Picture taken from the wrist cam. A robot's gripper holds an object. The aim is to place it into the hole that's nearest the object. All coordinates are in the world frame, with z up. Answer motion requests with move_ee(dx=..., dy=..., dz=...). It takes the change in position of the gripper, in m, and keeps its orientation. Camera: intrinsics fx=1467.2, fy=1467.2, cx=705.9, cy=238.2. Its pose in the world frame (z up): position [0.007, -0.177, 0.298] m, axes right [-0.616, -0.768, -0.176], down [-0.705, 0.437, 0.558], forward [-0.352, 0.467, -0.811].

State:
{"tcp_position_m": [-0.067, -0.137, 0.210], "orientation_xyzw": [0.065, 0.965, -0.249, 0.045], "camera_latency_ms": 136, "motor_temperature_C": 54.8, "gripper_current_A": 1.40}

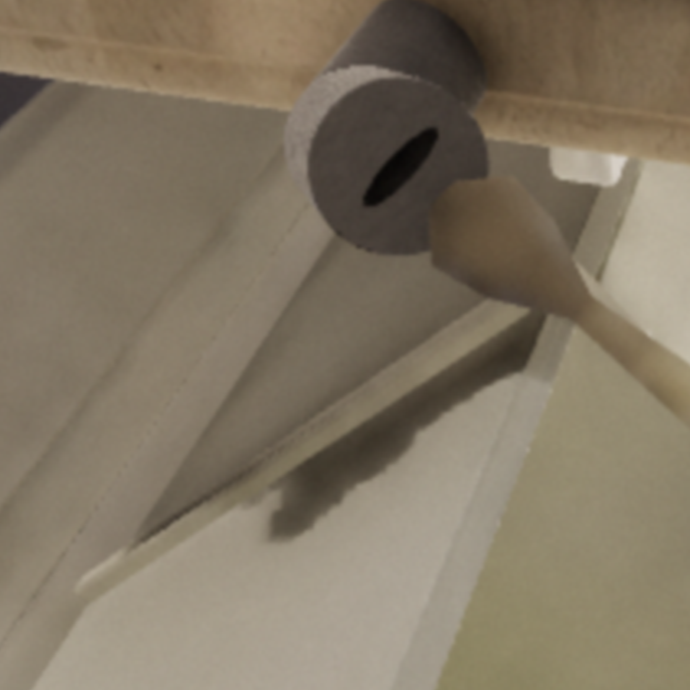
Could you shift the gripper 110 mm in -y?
move_ee(dx=0.000, dy=-0.110, dz=0.000)
